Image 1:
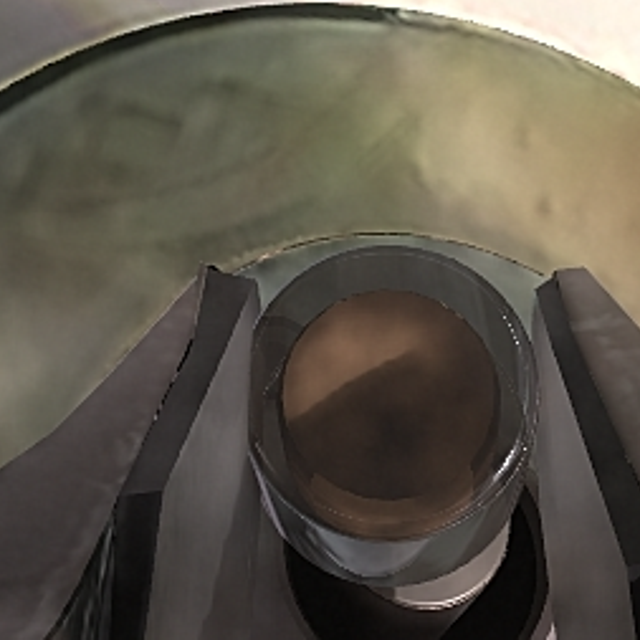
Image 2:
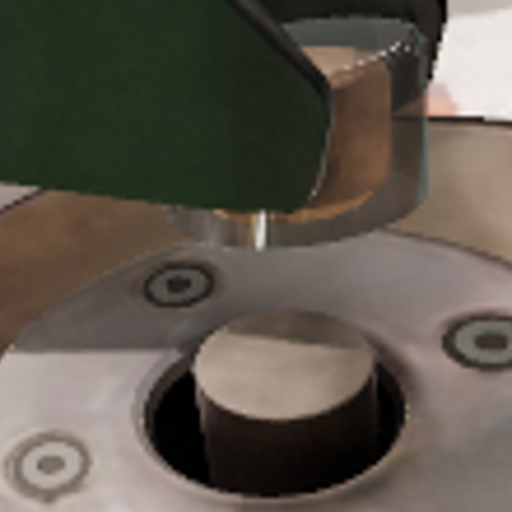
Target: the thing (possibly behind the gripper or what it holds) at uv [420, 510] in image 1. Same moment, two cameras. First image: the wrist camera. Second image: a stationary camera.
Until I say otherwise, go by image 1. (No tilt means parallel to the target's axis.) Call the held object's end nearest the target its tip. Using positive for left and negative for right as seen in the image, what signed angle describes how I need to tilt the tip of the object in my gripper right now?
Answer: 14°

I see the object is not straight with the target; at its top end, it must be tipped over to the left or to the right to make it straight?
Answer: It must be tipped to the right.

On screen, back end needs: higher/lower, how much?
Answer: Higher, 5°

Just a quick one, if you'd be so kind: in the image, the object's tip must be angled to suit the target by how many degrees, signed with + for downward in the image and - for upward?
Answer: +5°

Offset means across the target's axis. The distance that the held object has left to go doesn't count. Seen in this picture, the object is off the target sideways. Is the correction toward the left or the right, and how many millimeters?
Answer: Toward the right, 6.9 mm

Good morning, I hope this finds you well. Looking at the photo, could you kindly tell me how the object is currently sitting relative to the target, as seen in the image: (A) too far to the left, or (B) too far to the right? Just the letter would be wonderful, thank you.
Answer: A

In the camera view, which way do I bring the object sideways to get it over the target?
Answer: To the right
